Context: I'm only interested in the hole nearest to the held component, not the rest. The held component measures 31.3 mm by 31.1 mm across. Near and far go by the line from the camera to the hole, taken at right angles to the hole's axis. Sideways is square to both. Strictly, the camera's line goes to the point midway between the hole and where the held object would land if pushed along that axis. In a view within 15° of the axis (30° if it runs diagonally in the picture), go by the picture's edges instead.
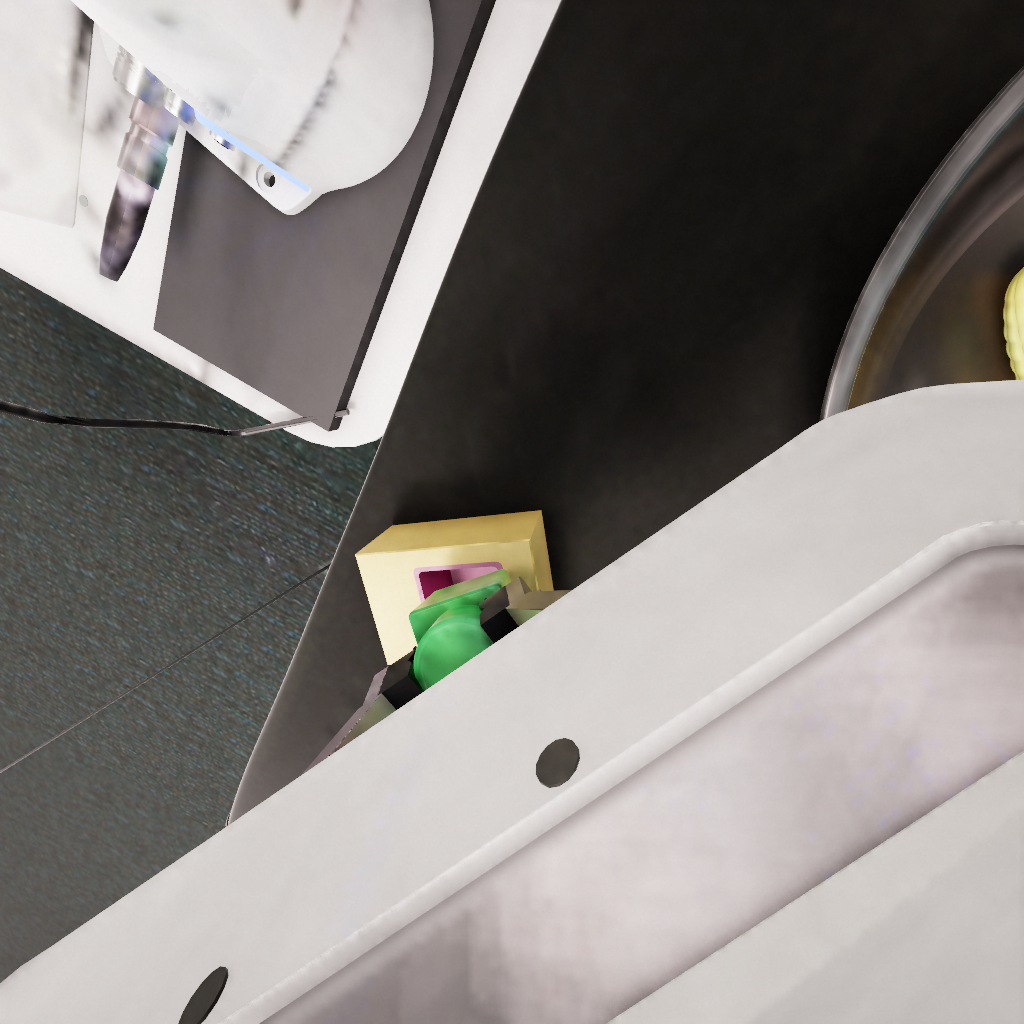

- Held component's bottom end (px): (481, 617)
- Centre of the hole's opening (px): (465, 606)
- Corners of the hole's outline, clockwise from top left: (417, 572), (497, 566), (511, 641), (435, 643)
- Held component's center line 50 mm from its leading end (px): (461, 661)
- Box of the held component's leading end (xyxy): [431, 567, 531, 667]
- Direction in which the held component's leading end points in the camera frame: [0.04, 0.01, 1.00]
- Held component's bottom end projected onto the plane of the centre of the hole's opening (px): (487, 605)
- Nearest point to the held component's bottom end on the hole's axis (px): (458, 618)

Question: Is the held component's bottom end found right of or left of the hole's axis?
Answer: Right

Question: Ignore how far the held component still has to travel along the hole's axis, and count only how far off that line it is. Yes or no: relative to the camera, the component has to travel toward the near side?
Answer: No

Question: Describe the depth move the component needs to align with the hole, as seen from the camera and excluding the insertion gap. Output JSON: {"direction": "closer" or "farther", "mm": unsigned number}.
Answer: {"direction": "farther", "mm": 5.5}

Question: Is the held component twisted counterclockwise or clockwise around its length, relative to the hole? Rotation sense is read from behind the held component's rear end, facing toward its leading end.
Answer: Counterclockwise

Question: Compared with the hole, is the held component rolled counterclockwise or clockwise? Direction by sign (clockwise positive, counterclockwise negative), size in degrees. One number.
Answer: -11

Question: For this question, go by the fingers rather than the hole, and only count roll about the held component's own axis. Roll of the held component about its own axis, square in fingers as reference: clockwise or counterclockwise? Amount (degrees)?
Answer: Clockwise, 16°

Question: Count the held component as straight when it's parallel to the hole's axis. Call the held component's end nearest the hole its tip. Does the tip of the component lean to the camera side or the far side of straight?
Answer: It leans to the far side, by 21°.

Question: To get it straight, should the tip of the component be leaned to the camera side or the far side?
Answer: Lean it 21° to the camera side.
